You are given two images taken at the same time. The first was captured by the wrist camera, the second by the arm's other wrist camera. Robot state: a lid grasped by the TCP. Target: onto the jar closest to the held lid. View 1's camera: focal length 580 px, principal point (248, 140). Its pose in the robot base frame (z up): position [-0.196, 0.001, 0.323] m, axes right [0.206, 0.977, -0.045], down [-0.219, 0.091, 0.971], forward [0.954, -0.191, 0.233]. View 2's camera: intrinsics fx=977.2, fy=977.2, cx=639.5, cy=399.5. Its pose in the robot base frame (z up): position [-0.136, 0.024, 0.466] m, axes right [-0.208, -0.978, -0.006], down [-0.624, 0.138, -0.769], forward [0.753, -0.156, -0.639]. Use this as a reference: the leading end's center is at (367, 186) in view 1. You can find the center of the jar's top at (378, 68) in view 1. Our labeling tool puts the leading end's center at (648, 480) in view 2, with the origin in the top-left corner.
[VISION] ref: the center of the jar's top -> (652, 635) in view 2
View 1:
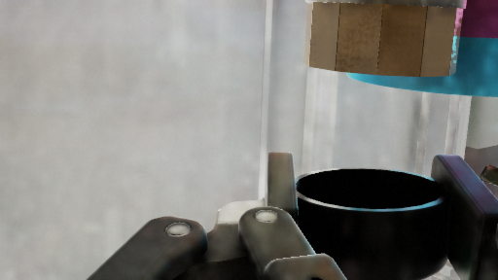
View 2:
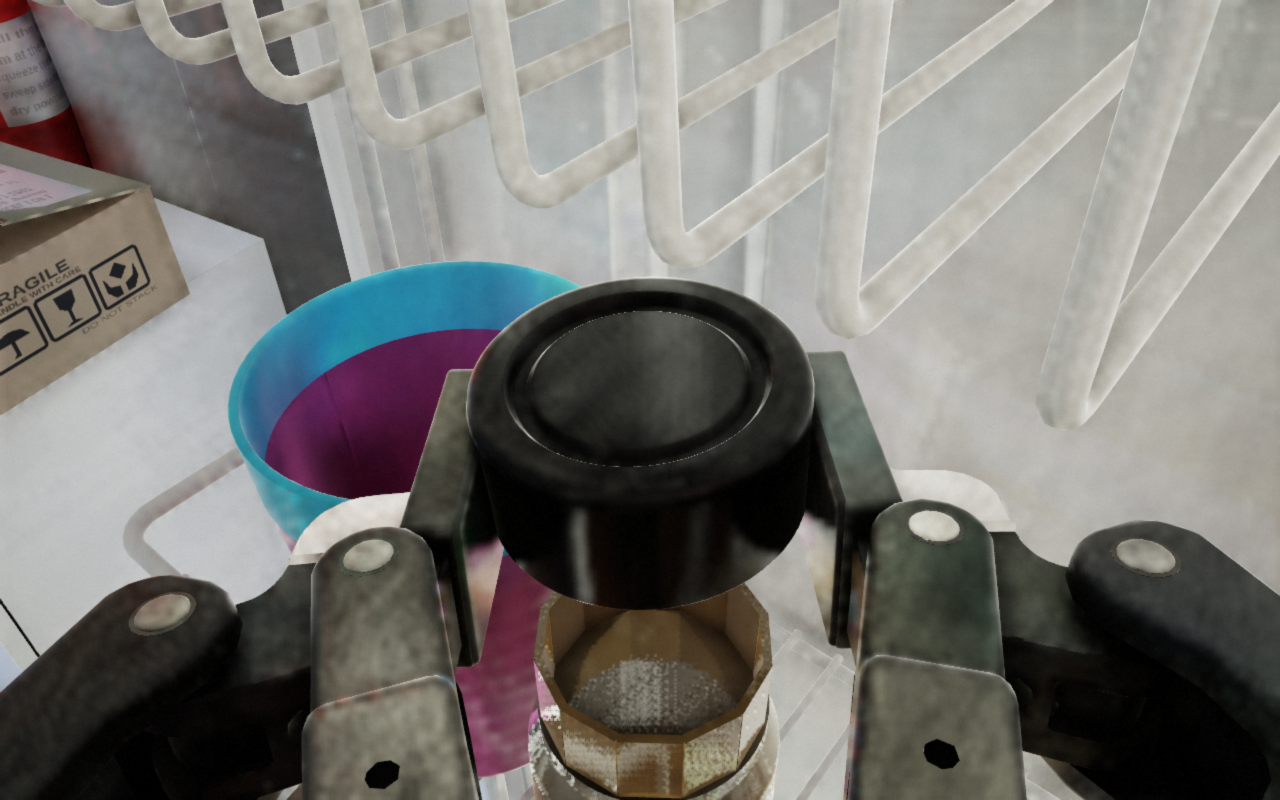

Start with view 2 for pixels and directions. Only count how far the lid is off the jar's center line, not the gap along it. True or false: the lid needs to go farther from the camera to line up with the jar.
False
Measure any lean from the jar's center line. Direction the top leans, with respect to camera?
Toward the camera.
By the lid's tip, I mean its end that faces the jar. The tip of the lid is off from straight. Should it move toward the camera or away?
toward
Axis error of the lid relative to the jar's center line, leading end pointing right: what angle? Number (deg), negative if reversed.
3
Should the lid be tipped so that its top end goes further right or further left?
right
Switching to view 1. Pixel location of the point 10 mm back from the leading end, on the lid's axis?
(366, 221)
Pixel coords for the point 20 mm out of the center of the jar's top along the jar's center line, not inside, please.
(370, 144)
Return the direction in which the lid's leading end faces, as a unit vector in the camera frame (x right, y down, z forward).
[-0.02, -0.98, -0.20]
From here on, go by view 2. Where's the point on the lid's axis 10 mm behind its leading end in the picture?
(643, 428)
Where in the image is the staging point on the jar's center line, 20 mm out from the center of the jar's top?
(652, 550)
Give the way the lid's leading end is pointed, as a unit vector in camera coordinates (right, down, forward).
[0.07, 0.74, 0.67]
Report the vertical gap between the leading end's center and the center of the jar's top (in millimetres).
32.3
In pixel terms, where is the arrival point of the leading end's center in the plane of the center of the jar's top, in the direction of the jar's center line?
(648, 626)
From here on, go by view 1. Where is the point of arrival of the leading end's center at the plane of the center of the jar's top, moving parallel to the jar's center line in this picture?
(378, 67)
